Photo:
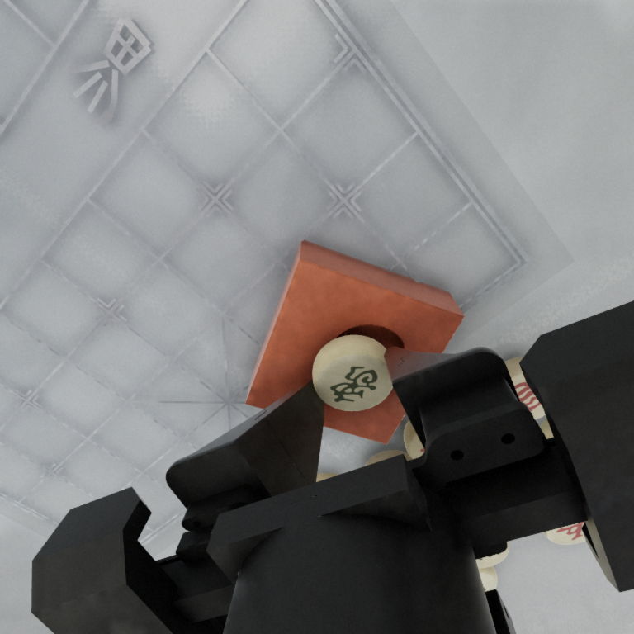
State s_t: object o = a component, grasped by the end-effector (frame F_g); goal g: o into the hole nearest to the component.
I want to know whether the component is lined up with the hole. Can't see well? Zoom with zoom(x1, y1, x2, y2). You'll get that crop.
zoom(270, 290, 440, 460)
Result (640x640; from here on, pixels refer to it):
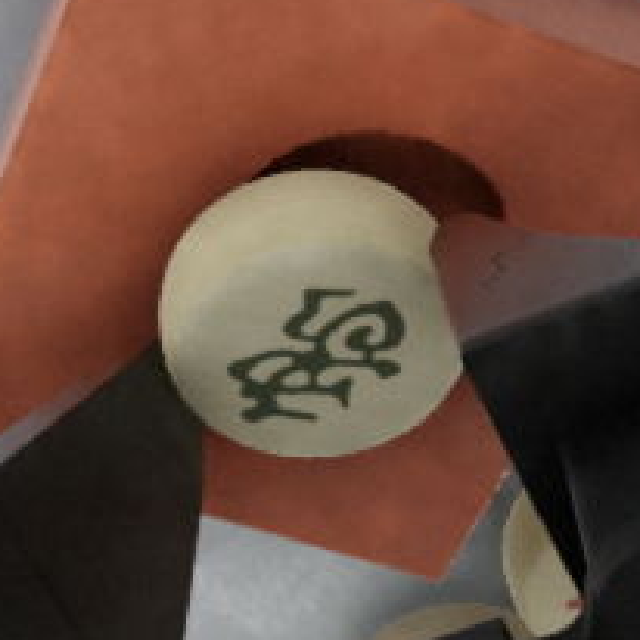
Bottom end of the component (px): (309, 280)
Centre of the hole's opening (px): (364, 263)
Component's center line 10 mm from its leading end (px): (316, 336)
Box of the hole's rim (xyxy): [212, 131, 515, 384]
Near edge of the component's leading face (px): (290, 166)
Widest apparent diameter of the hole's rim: 305 px
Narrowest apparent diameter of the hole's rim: 251 px
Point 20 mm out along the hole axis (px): (381, 363)
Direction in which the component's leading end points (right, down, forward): [-0.02, -0.56, 0.83]
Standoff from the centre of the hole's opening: 2.0 mm
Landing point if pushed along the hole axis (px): (308, 270)
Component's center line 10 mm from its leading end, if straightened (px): (315, 329)
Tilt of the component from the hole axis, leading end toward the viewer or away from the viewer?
Toward
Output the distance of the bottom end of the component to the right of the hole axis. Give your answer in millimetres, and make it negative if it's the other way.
-6.9
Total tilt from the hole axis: 6 degrees
